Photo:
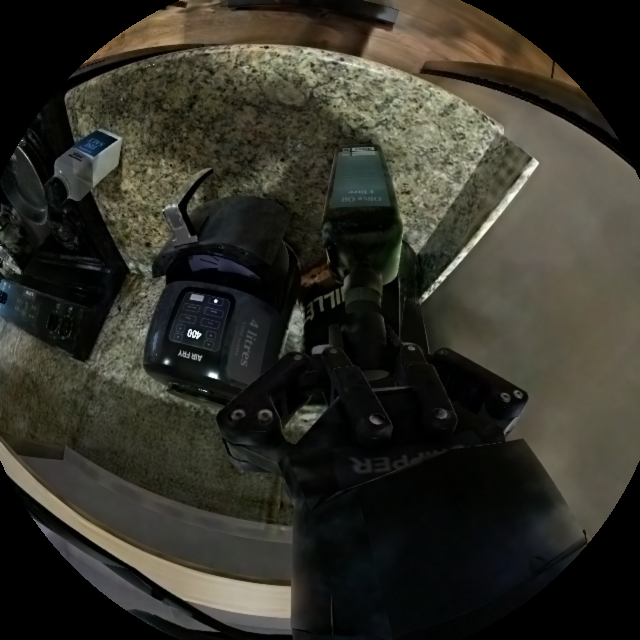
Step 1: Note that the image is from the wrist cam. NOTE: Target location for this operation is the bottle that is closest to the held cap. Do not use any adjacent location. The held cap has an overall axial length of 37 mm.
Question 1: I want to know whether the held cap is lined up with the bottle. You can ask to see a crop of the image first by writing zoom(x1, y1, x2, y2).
zoom(270, 250, 440, 420)
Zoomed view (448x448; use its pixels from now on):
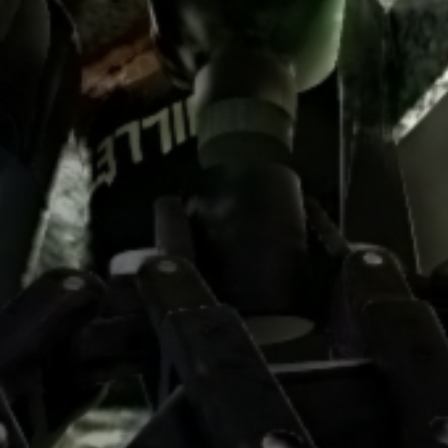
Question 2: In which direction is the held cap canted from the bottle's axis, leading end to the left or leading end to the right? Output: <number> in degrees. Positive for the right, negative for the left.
-7
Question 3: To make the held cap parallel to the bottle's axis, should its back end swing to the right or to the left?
Left
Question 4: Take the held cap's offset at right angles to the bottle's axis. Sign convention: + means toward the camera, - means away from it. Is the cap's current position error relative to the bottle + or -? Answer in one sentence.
The error is +.
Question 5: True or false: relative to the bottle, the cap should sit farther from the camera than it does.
True
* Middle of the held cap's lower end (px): (240, 189)
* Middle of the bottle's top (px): (244, 158)
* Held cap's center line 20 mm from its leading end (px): (247, 263)
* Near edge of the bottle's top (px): (245, 130)
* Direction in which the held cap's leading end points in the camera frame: [-0.02, -0.89, 0.46]
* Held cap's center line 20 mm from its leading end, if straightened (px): (237, 261)
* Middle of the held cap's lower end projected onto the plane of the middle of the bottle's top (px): (241, 130)
